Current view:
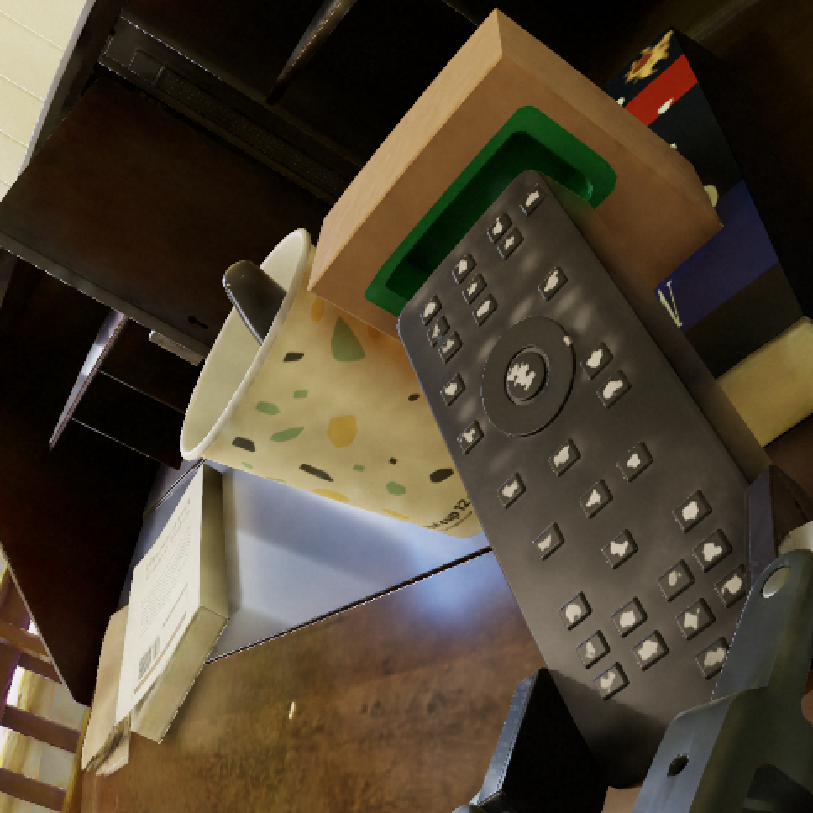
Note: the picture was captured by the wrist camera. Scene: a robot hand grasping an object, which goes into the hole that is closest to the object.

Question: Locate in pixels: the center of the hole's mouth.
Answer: (487, 236)
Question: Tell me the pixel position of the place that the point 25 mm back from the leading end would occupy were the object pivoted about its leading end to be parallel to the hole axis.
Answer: (492, 314)
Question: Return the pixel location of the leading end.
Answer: (488, 257)
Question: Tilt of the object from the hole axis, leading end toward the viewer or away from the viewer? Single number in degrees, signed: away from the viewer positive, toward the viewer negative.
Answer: -9
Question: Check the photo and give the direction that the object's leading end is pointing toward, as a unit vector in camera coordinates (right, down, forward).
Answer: [-0.42, -0.73, 0.55]
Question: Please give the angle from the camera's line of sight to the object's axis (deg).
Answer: 45
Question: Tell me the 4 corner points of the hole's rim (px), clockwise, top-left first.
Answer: (518, 126), (601, 187), (461, 331), (380, 284)
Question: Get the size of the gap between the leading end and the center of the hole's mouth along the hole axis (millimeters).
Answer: 10.5
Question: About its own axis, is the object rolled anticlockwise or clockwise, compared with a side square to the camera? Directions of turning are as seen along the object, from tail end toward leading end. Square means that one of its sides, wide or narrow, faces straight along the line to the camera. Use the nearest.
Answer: Anticlockwise
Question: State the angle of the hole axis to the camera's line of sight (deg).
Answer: 32
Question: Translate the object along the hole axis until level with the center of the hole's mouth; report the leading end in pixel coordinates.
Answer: (486, 236)
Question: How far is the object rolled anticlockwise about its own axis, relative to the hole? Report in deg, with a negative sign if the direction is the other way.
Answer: -2
